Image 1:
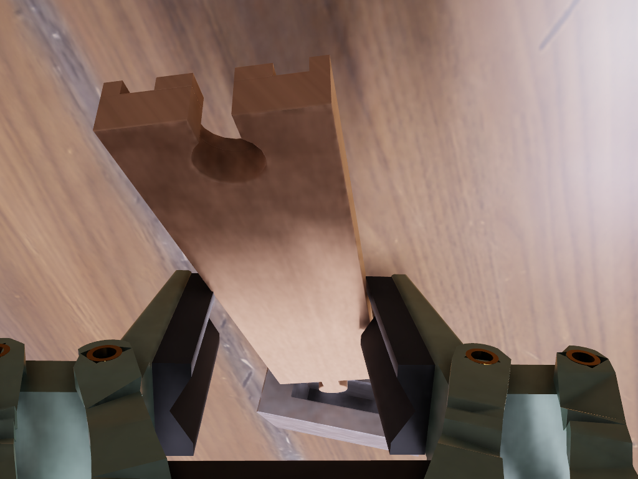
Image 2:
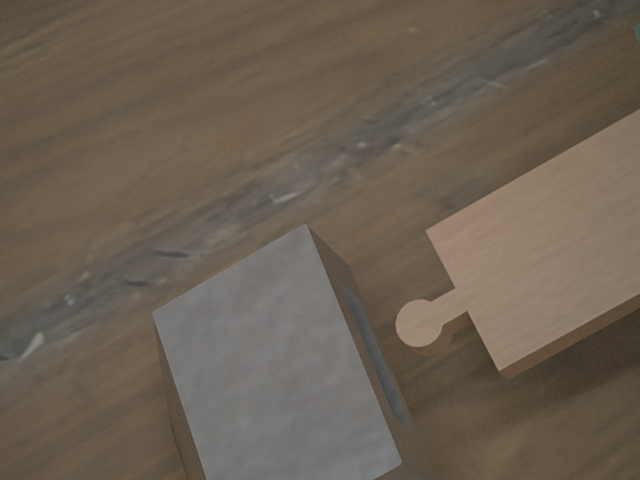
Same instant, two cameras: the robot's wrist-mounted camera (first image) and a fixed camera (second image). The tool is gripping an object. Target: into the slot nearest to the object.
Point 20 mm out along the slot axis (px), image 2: [449, 314]
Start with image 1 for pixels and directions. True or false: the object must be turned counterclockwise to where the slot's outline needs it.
False
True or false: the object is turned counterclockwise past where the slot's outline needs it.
True
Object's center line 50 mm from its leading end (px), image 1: [316, 338]
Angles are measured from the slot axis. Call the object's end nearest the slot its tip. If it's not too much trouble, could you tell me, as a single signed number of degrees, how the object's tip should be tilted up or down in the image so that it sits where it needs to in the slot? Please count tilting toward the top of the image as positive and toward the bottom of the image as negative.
+3°
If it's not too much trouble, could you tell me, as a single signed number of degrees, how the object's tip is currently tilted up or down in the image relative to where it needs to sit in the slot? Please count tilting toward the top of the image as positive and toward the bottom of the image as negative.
-3°
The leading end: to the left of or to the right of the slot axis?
Left
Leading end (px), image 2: [403, 339]
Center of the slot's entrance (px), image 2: [375, 355]
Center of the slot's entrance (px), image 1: [339, 391]
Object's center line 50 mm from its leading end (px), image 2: [590, 235]
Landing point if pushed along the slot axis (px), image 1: [336, 383]
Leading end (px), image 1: [334, 380]
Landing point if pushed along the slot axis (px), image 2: [378, 353]
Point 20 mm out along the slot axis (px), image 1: [334, 381]
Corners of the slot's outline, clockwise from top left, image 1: [297, 369], [388, 386], [384, 414], [290, 396]
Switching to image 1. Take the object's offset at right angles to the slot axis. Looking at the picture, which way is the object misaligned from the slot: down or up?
Up
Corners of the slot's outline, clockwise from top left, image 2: [338, 279], [359, 299], [414, 434], [393, 416]
